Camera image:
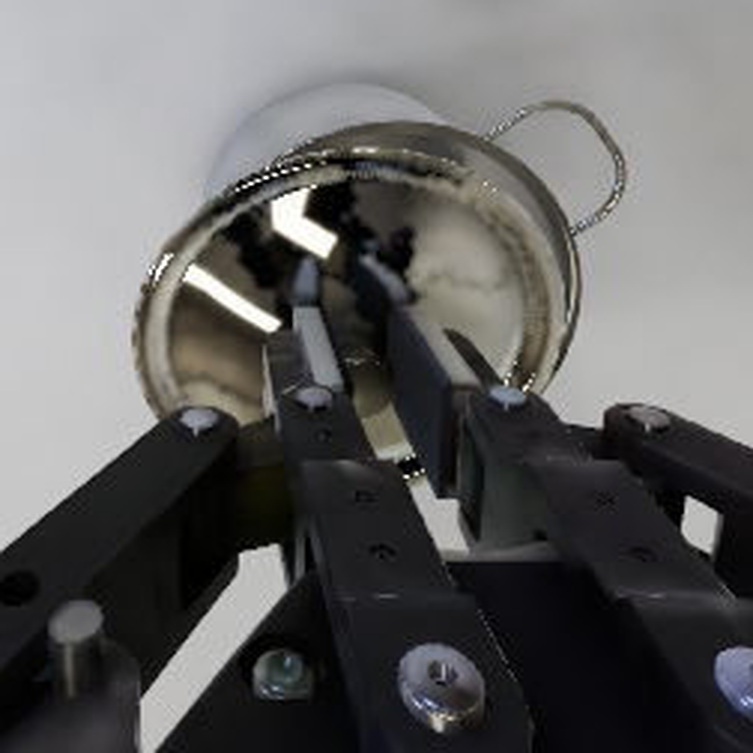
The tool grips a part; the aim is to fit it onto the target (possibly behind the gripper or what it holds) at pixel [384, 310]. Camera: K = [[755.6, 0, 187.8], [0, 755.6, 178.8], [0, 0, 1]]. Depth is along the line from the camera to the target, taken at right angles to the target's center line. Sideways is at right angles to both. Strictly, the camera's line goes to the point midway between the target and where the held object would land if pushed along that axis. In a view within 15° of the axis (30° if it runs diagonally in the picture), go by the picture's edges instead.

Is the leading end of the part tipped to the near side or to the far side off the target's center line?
Near side

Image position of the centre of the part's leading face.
(342, 337)

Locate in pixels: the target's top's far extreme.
(449, 461)

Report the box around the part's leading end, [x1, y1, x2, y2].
[160, 171, 529, 472]

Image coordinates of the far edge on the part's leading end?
(400, 461)

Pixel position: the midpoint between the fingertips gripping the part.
(353, 348)

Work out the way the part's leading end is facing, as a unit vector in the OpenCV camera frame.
[0.00, -0.42, 0.91]

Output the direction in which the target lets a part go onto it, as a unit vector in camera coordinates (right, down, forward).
[0.01, -0.29, 0.96]

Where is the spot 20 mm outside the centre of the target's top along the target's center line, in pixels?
(406, 352)

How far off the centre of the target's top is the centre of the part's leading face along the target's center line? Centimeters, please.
0.97 cm

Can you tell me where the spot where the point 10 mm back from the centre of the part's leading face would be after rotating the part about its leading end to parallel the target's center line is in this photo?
(350, 360)

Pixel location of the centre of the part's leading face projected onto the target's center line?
(394, 329)

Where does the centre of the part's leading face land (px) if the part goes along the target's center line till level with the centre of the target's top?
(335, 318)

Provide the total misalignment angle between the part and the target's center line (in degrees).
8°
